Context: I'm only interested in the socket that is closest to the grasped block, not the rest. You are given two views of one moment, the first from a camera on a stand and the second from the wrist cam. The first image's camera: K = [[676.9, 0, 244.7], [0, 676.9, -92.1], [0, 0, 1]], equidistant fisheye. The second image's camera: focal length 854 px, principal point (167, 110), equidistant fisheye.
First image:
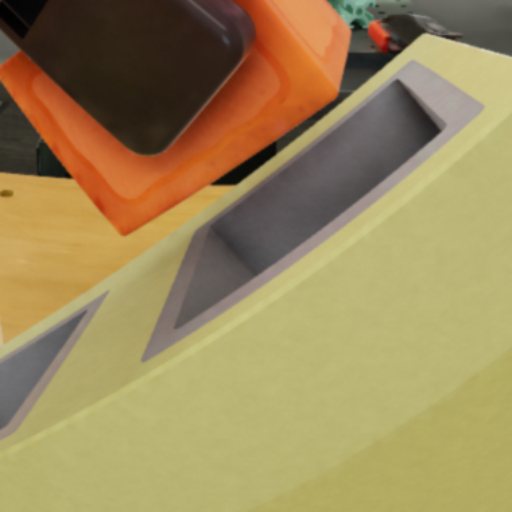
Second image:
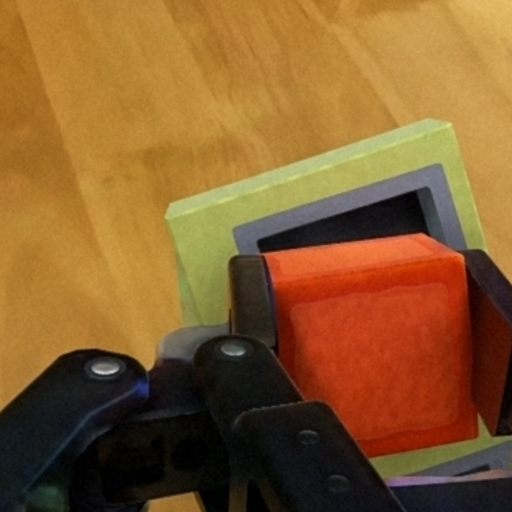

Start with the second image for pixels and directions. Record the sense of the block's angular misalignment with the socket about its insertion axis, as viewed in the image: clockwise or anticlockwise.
clockwise

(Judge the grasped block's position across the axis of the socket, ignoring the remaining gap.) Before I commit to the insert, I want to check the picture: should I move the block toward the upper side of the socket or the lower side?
Move it toward the upper side in the picture.

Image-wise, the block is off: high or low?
Low

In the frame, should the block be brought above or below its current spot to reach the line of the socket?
Above

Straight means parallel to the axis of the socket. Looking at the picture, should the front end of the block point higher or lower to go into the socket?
higher

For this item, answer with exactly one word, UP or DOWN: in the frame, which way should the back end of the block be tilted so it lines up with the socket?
DOWN

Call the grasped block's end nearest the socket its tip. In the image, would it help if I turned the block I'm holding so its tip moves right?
Yes

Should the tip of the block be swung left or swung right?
It should be swung right.

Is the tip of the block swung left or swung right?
It's swung left.

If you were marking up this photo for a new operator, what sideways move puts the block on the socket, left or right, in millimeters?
Right, 6.1 mm

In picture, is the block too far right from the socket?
No

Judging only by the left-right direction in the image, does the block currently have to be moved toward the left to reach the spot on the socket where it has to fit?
No

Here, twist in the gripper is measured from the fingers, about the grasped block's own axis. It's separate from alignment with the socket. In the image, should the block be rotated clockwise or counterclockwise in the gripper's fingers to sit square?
clockwise

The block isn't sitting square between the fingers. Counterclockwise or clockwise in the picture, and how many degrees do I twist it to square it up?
Clockwise, 8°
